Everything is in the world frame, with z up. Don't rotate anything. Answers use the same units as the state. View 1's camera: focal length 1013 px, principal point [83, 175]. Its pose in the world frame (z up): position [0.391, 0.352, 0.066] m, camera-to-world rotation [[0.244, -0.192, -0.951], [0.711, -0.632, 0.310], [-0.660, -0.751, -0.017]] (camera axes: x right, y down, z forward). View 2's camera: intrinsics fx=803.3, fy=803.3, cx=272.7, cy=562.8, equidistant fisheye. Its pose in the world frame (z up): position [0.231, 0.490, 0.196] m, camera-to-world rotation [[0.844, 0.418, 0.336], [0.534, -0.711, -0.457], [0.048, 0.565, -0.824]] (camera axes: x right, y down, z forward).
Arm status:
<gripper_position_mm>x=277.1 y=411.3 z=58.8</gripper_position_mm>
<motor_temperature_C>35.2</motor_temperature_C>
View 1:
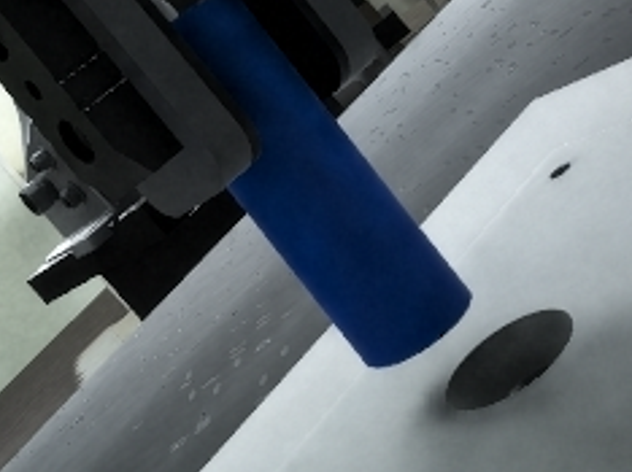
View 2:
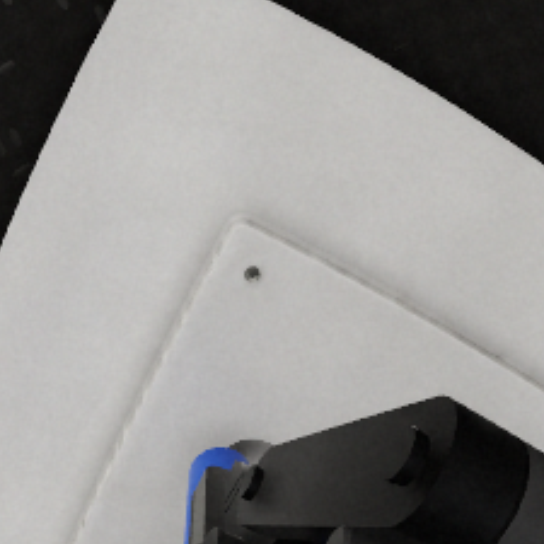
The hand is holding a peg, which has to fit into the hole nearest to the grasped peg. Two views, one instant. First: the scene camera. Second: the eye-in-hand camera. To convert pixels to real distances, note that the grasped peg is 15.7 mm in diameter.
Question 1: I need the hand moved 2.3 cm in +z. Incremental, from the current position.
x=0.0 y=0.0 z=23.0

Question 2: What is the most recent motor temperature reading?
35.2 C

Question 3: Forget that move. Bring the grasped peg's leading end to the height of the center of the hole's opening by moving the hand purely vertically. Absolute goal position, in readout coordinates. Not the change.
x=277.1 y=411.3 z=52.0
